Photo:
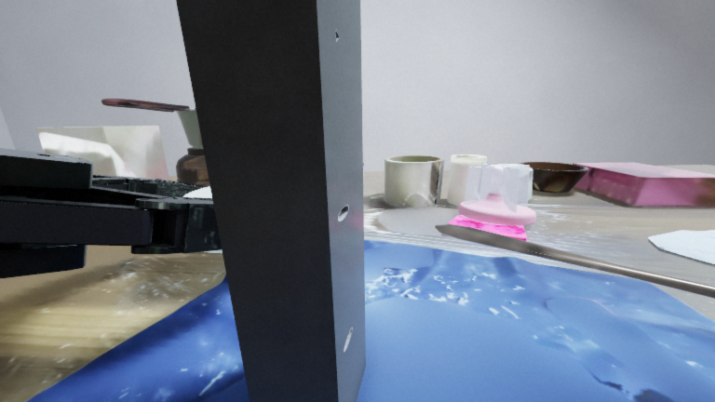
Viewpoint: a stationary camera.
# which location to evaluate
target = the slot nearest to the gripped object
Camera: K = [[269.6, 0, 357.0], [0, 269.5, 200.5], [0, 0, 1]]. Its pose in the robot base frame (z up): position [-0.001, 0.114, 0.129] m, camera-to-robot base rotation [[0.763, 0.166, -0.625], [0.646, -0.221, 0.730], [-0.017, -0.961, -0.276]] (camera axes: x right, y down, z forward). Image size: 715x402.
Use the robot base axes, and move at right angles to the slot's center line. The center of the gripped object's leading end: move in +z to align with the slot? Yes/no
yes
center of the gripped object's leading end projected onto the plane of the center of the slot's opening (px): [343, 219]

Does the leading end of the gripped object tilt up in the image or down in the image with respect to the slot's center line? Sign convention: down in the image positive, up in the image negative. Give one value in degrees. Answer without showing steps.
-8

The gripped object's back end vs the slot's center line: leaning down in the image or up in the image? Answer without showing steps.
down
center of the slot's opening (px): [343, 212]
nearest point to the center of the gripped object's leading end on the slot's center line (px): [436, 219]

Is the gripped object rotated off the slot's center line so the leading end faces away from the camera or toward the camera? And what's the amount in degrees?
25° away

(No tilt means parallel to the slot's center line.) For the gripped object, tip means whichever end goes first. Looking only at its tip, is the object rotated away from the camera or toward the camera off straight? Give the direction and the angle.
Away from the camera, 25°

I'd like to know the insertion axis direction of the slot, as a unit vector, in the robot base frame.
[-0.90, -0.43, 0.00]
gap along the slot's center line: 30.2 mm
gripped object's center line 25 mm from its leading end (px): [528, 248]
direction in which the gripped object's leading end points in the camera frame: [-0.75, -0.16, 0.64]
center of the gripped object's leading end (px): [435, 226]
